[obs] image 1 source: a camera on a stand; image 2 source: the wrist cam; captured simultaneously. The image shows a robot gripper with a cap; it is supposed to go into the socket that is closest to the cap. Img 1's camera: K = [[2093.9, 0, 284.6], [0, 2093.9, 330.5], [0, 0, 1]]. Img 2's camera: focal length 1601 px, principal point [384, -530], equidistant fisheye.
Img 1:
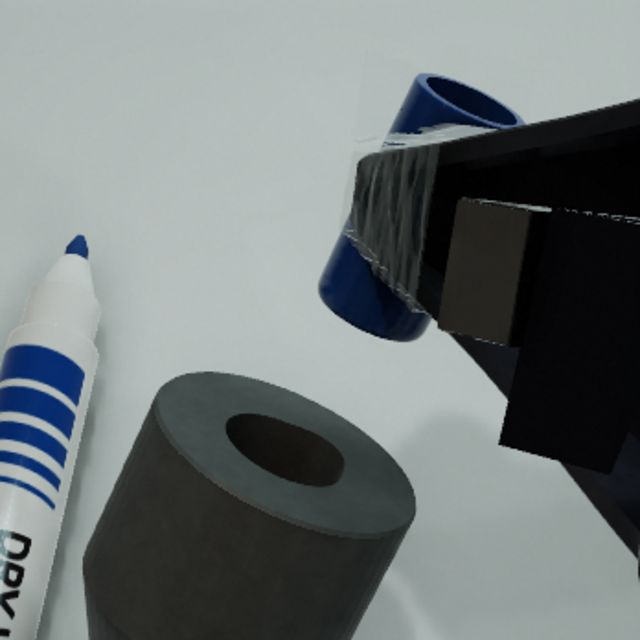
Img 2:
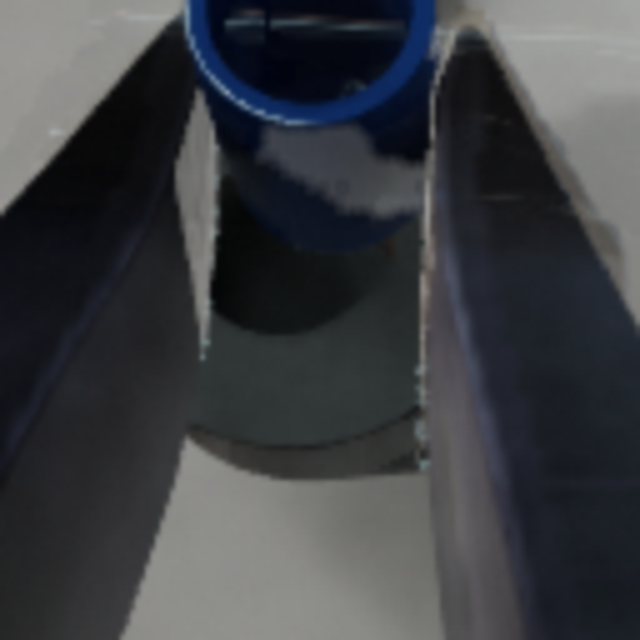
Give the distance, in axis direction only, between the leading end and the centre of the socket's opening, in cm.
1.97

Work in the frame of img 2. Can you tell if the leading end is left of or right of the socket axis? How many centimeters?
0.57 cm right

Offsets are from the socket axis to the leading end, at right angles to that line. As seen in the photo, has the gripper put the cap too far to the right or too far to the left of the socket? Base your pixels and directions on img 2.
It has put it too far to the right.

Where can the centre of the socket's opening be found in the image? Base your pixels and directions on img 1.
[288, 449]

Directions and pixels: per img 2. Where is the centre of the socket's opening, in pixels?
[289, 245]

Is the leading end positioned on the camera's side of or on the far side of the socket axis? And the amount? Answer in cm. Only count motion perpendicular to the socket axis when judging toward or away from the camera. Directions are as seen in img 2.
0.03 cm to the far side

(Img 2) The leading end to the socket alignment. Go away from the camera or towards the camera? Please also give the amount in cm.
0.03 cm towards

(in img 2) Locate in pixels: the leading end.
[344, 163]

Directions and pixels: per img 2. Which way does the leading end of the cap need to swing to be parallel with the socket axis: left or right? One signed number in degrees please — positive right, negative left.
0

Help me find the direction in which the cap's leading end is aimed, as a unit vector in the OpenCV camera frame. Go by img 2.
[0.02, 0.68, 0.74]

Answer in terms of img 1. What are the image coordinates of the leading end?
[372, 313]

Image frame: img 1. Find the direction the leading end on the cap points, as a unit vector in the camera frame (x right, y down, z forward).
[-0.40, 0.84, 0.36]

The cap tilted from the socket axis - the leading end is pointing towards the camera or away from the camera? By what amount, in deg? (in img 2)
0°

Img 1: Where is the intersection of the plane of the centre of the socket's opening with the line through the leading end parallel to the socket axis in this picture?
[309, 440]

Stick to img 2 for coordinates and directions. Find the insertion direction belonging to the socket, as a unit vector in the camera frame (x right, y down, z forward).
[0.02, 0.67, 0.74]

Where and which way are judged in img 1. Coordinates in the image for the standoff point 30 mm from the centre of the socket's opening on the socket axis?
[386, 248]

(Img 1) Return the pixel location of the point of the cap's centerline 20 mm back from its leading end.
[439, 176]

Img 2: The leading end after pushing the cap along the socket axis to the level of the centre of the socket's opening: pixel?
[353, 230]

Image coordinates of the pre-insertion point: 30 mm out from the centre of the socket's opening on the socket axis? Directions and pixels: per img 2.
[258, 139]
